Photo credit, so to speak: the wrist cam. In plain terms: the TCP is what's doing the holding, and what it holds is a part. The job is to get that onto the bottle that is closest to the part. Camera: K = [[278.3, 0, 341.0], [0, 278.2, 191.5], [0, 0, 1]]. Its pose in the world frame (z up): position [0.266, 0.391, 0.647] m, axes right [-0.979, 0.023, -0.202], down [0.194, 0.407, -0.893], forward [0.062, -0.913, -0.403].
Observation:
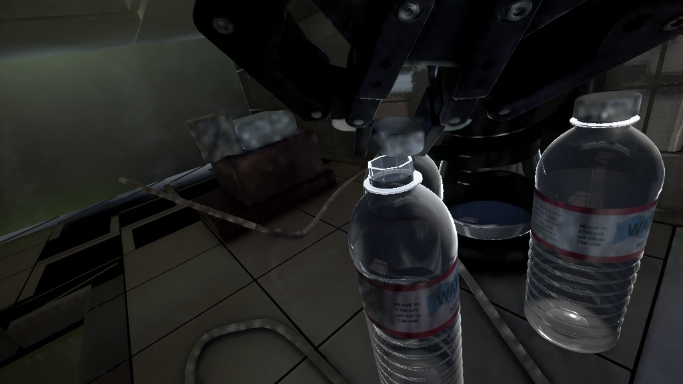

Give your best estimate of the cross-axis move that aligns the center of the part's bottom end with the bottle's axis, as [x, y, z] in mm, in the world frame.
[4.1, 3.1, 0.0]

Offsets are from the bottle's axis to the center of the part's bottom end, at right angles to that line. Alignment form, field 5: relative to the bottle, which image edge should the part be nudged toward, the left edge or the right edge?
Left edge

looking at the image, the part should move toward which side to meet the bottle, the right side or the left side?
the left side

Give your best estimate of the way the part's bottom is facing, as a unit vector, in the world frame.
[0.20, -0.15, -0.97]

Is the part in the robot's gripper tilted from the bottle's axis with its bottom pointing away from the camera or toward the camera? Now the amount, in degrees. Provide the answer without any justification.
Away, 7°

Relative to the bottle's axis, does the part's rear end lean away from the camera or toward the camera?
Toward

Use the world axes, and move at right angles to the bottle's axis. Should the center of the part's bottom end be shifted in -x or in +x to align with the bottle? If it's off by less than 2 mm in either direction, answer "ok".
+x

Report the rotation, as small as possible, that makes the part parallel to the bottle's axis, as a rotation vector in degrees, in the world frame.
[9, 12, 0]

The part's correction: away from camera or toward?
Toward the camera.

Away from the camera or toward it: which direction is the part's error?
Away from the camera.
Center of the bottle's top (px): (389, 161)
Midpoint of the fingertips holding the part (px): (388, 141)
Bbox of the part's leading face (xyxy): [366, 135, 423, 157]
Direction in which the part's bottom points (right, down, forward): [0.00, 0.84, 0.54]
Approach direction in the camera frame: [0.20, 0.89, 0.40]
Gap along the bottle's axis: 7.1 mm
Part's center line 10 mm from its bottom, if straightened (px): (391, 126)
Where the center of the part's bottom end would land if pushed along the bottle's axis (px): (395, 157)
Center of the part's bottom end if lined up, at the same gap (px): (387, 148)
